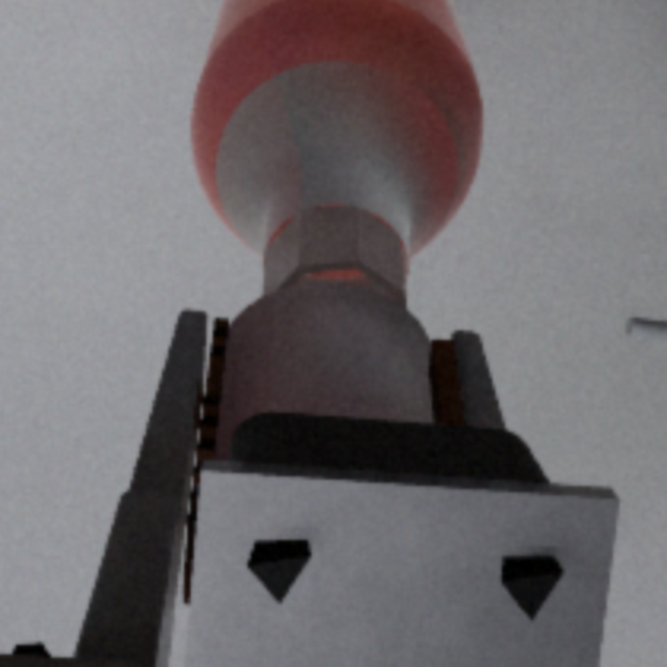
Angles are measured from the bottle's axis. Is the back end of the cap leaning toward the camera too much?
No

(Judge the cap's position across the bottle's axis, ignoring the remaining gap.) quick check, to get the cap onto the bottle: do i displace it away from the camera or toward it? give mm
away from the camera, 2.8 mm

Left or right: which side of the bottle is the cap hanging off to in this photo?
left

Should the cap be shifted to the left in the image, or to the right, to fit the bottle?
It should be shifted to the right.
